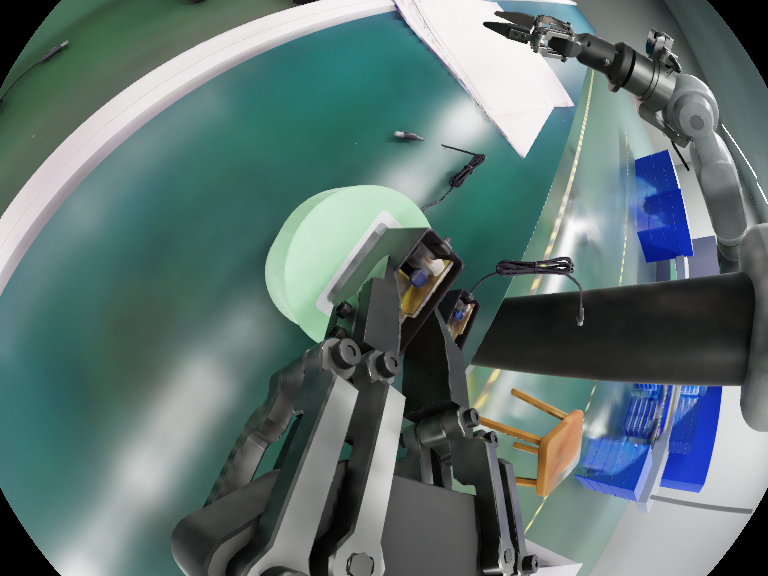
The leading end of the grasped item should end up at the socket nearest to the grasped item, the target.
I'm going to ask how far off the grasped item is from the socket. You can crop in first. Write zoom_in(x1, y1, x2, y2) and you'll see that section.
zoom_in(290, 200, 470, 380)
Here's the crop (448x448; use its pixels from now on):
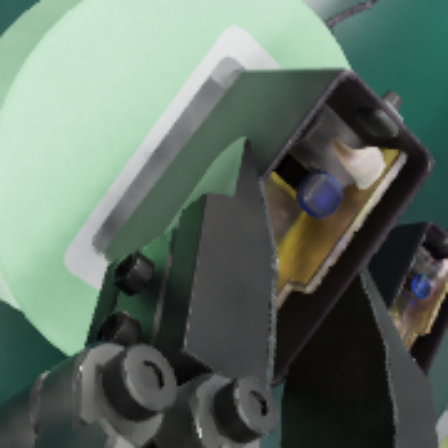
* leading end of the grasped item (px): (217, 196)
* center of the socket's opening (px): (202, 182)
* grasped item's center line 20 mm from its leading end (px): (258, 211)
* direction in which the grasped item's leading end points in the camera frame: [-0.40, -0.17, 0.90]
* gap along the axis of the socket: 9.4 mm
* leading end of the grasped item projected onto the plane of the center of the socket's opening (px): (196, 187)
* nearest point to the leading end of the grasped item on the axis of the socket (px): (223, 192)
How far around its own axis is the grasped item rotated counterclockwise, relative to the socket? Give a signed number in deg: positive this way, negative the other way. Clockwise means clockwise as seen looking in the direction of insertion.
-2
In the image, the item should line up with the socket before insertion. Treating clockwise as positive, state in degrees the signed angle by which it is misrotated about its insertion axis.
+2°
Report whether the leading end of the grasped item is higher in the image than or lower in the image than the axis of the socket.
lower
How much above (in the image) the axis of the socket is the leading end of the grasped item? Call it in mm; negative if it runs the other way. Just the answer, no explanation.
-1.3
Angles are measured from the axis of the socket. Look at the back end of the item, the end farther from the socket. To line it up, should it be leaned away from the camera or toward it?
Away
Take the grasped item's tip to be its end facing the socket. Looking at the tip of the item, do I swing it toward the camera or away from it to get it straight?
Toward
